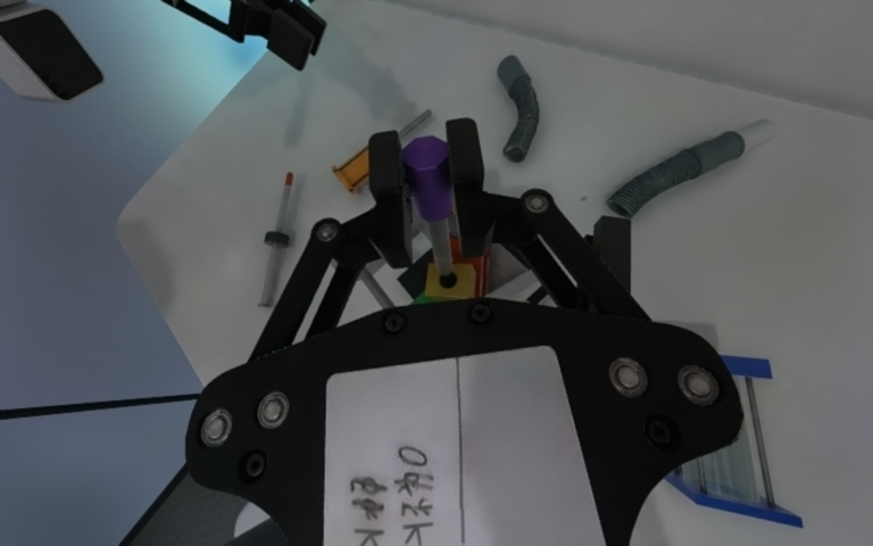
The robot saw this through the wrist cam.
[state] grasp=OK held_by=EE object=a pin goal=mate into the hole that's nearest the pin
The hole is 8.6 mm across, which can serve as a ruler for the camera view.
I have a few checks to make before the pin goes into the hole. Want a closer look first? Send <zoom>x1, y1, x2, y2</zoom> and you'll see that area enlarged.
<zoom>400, 230, 520, 350</zoom>
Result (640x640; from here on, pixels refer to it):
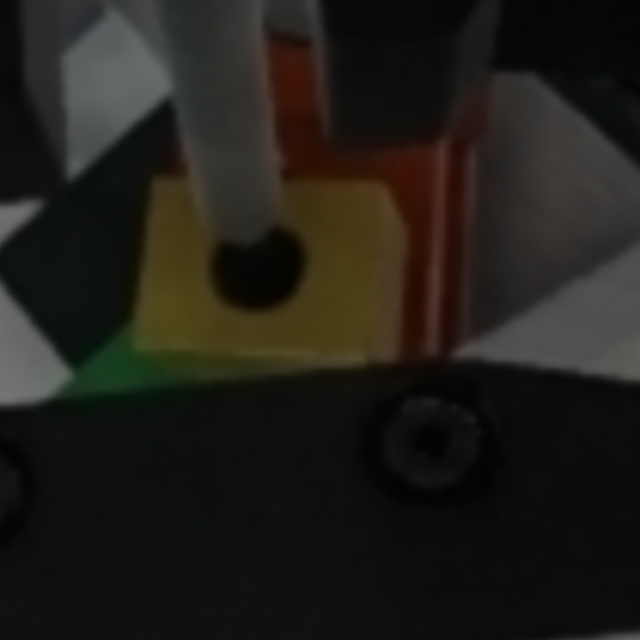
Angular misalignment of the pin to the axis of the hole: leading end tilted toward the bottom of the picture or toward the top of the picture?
down
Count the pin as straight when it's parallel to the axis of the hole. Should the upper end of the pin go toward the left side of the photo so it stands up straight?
Yes
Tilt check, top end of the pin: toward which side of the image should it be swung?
Left
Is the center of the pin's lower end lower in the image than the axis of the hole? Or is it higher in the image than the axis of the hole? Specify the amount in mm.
3.5 mm higher
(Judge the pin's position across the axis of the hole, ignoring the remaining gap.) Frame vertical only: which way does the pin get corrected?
Toward the bottom
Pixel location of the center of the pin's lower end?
[243, 221]
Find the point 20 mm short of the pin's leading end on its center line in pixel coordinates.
[225, 119]
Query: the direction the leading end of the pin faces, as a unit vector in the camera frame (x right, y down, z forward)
[0.10, 0.43, 0.89]
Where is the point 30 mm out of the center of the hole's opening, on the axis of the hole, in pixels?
[170, 160]
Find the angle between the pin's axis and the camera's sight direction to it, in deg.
26
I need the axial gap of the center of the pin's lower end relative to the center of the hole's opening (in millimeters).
3.5
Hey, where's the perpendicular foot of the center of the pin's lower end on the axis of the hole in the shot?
[248, 254]
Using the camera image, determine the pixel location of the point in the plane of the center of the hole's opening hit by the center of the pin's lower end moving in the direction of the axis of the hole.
[251, 232]
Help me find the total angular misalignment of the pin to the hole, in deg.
12
